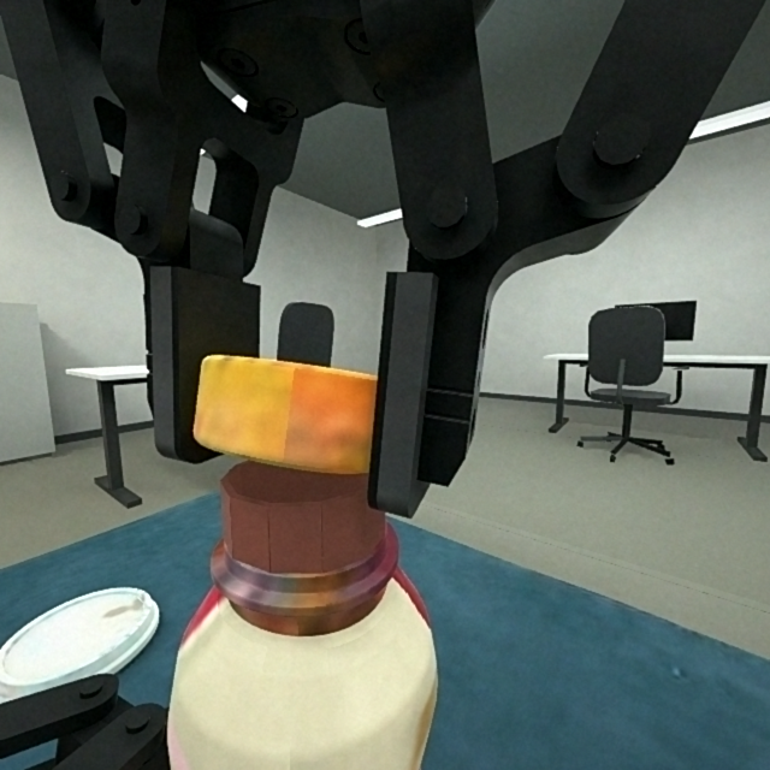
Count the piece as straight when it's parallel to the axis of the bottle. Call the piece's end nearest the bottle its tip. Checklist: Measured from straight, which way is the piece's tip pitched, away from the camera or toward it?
The tip is pitched 5° toward the camera.
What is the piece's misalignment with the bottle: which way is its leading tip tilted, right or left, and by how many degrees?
Left, 9 degrees
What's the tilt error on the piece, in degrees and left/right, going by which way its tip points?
9° left
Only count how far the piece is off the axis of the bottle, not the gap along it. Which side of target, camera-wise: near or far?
Near.
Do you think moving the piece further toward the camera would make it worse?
Yes
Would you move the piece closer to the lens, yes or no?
No
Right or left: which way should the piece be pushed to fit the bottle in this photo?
It should be pushed to the right.
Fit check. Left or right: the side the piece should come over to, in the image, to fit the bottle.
Right
